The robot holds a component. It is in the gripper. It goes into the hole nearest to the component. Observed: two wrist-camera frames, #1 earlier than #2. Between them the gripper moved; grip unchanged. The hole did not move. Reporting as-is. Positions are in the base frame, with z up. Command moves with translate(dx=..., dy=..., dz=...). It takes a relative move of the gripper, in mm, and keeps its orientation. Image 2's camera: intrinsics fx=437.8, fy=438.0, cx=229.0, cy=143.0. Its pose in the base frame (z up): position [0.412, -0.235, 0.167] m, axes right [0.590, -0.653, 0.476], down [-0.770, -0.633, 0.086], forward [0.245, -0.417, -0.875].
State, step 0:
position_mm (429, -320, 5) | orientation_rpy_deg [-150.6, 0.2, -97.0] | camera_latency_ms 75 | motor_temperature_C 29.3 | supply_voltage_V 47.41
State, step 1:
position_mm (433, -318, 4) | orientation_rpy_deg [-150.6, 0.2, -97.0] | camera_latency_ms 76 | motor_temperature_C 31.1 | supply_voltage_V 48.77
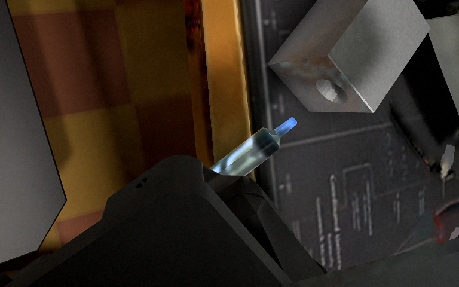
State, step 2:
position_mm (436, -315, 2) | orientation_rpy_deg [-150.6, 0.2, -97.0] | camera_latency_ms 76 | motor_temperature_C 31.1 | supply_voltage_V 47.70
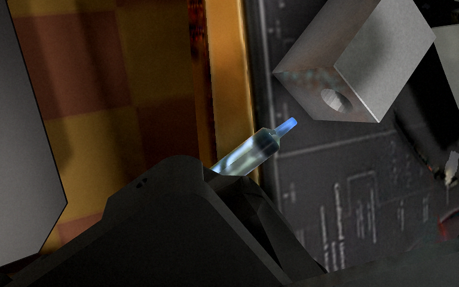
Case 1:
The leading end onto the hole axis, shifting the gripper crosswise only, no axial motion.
translate(dx=0, dy=-8, dz=4)
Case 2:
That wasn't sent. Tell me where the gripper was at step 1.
(433, -318, 4)
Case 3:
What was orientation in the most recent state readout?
[-150.6, 0.2, -97.0]
